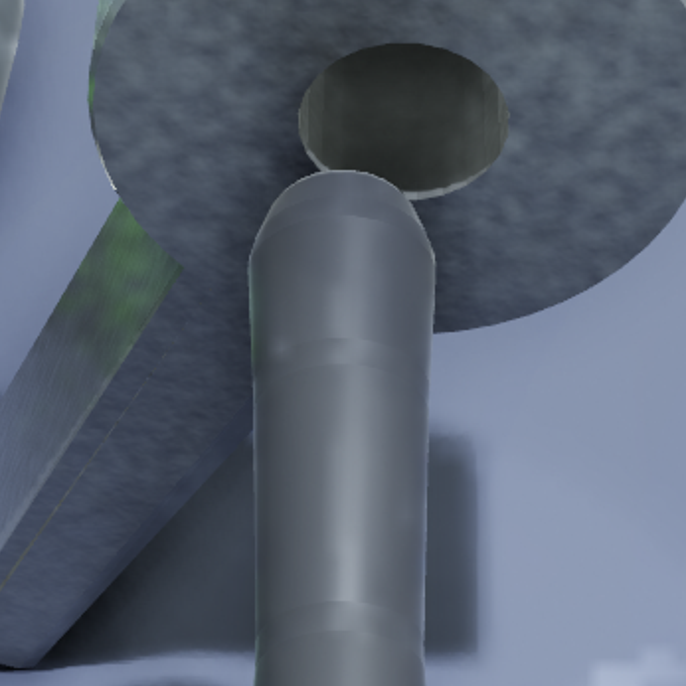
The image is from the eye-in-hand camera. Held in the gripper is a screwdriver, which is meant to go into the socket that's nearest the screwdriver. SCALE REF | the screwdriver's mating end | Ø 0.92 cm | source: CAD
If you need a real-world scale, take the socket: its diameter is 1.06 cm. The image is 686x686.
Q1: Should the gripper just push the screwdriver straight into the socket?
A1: Not yet. Tilt the screwdriver's tail end 6° to the near side, pivoting on its leading end. Move the screwdriver 3 mm right and 3 mm to the near side. Then slide it straight in.
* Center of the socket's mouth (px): (403, 124)
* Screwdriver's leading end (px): (342, 199)
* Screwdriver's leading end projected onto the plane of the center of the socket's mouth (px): (343, 165)
